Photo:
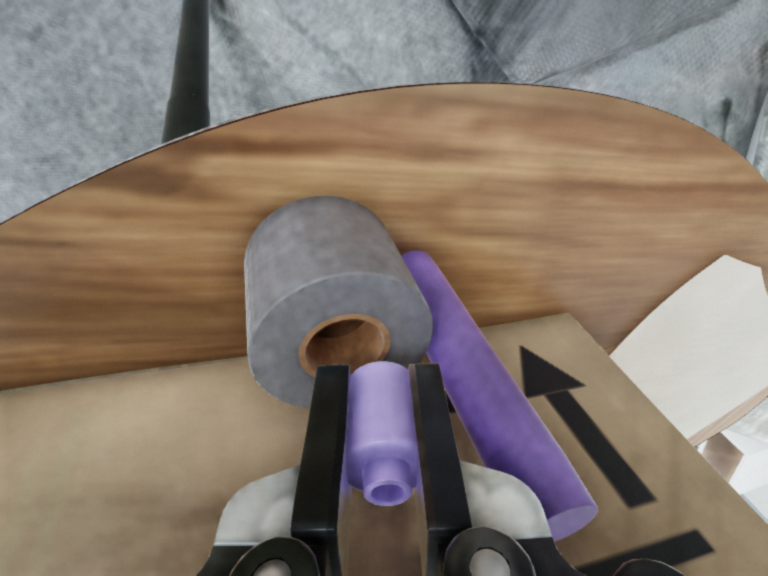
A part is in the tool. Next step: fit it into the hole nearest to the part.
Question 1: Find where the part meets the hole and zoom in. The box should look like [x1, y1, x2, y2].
[220, 276, 520, 576]
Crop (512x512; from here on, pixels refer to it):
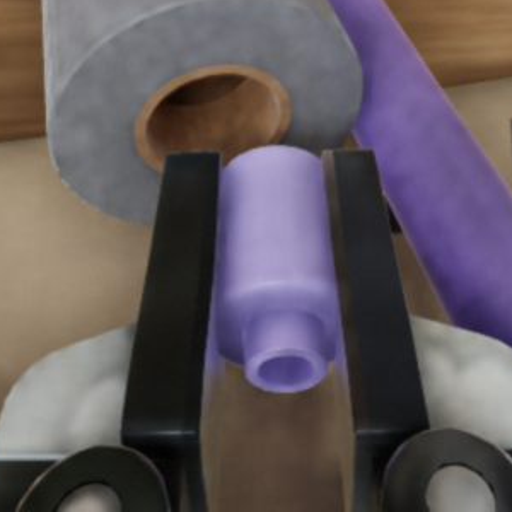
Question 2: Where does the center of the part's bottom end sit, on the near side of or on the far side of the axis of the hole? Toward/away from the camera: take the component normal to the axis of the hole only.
Near side
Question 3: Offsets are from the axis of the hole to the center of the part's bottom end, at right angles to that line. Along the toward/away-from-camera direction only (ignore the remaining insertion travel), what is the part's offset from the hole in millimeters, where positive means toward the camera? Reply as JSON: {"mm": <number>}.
{"mm": 2.6}
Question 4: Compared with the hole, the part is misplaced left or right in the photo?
Right
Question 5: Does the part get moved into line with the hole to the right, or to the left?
left
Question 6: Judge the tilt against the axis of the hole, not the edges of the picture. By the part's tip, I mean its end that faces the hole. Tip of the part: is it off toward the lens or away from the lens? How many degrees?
Away from the lens, 5°
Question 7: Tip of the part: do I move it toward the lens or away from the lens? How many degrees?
Toward the lens, 5°
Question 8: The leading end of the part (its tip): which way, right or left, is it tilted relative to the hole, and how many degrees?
Right, 13°
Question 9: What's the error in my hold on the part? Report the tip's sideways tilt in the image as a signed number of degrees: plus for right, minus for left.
13°
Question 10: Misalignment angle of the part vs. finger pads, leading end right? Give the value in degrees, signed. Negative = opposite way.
0
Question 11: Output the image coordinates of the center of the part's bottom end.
(275, 185)
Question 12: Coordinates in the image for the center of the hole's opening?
(214, 125)
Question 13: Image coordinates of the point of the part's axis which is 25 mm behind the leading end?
(282, 365)
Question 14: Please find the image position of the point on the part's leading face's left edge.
(217, 193)
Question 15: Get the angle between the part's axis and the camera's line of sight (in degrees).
48 degrees
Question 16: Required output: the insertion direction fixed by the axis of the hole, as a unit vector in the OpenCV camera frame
[-0.27, -0.60, 0.76]
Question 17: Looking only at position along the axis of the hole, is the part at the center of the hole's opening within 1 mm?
No
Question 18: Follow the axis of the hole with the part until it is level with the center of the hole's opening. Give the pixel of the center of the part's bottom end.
(247, 102)
